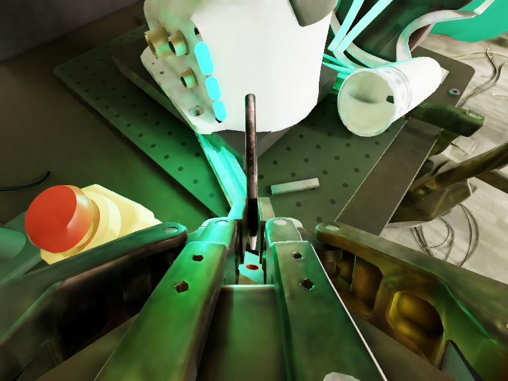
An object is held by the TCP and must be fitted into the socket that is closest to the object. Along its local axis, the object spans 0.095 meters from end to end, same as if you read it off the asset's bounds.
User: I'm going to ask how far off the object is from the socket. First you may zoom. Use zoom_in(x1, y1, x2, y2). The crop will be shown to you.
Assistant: zoom_in(190, 190, 290, 290)
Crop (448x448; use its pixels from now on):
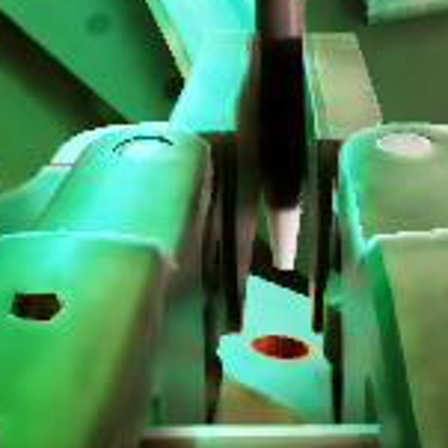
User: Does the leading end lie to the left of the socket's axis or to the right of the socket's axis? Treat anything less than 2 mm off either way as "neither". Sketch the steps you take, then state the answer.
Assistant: Leading end at x=283, y=268, socket at x=280, y=346
Gap along the axis ≈ 10.8 mm
Pushed straight in, it lands at x=281, y=347
Its miss has a component of 0.8 px right
Scale that way ≈ 7.3 px/mm
Offset = 0.8 / 7.3 = 0.1 mm
So: neither
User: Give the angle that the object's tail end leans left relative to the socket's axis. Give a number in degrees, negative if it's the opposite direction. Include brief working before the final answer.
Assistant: Leading end at x=283, y=268
30 mm back along its center line: x=279, y=49
If it were straight, that would be at x=291, y=49
The difference has a component of 12.2 px left
At about 7.3 px/mm, that's 12.2 / 7.3 = 1.7 mm
Its tail end leans asin(1.7 / 30) = 3° that way, so its leading end points right
So: +3
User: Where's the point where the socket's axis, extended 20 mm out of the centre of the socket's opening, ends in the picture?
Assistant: x=285, y=201
